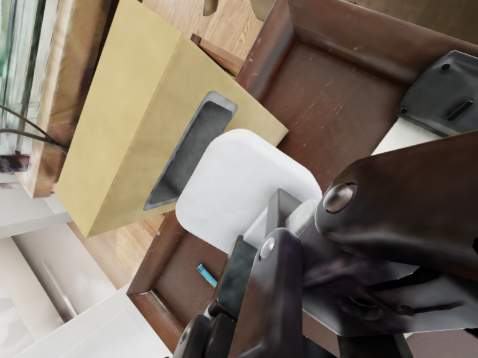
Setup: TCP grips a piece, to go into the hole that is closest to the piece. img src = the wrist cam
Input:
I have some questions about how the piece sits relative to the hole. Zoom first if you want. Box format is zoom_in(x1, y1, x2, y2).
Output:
zoom_in(60, 10, 310, 260)
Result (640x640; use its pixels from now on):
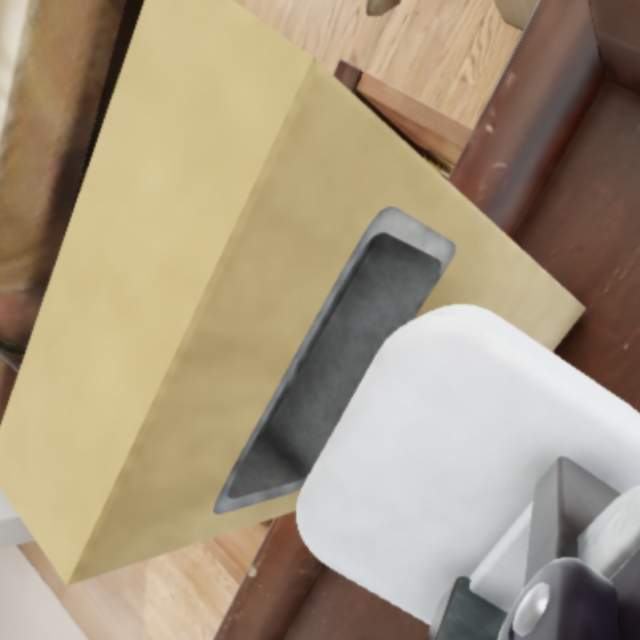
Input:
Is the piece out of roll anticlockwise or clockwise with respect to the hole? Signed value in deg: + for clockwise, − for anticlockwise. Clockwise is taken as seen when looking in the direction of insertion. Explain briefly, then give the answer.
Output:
Across its leading end, its midline runs from (308, 487) to (409, 314)
Matched to the hole, that would run from (306, 489) to (410, 313)
So it's rolled about 2° anticlockwise
Answer: -2
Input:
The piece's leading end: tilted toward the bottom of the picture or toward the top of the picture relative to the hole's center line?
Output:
Down
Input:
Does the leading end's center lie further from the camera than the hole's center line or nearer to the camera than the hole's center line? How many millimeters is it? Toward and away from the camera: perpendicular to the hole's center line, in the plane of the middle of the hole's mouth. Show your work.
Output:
Leading end at (354, 408), hole at (332, 381)
Gap along the axis ≈ 9.9 mm
Pushed straight in, it lands at (323, 377)
Its miss has a component of 9.3 px nearer to the camera
Scale that way ≈ 2.5 px/mm
Offset = 9.3 / 2.5 = 3.7 mm
Answer: 3.7 mm nearer
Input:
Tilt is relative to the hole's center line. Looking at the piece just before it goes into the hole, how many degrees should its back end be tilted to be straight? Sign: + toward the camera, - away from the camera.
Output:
+16°
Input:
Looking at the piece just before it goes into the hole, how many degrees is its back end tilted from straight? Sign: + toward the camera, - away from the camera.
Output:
-16°
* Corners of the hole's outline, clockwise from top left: (375, 225), (445, 263), (304, 480), (216, 503)
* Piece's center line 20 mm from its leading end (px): (437, 463)
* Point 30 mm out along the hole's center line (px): (430, 477)
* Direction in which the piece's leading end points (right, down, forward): [-0.83, -0.56, -0.05]
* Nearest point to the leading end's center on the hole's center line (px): (362, 411)
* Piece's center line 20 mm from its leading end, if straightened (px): (424, 475)
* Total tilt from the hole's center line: 20°
